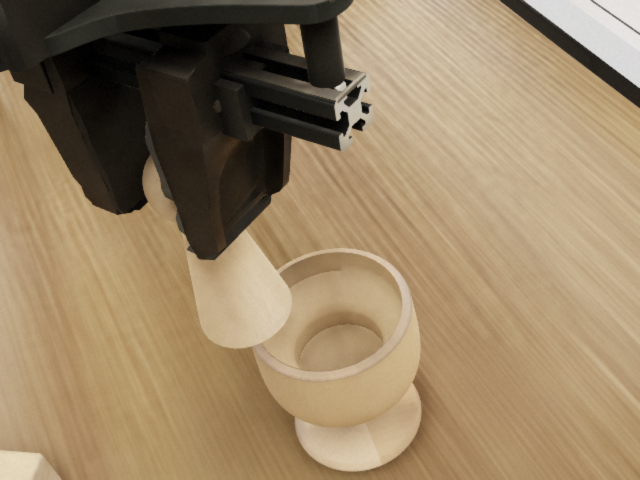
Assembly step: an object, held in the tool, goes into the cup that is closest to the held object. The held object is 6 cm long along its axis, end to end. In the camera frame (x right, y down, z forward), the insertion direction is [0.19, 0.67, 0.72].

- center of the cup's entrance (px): (328, 309)
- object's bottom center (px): (245, 308)
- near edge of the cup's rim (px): (350, 366)
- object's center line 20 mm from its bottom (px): (224, 262)
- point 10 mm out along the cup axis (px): (321, 287)
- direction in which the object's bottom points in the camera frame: [0.20, 0.63, 0.75]
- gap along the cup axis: 20 mm
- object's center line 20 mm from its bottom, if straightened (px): (225, 259)
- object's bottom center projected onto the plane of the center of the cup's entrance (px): (263, 352)
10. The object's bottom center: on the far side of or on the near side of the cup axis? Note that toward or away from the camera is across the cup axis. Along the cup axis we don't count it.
near side
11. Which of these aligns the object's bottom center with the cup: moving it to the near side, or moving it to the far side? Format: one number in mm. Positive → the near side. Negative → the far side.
-7
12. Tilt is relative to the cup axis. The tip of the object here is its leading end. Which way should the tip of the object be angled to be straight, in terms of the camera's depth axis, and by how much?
Toward the camera, 2°
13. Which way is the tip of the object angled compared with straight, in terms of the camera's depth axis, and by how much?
Away from the camera, 2°
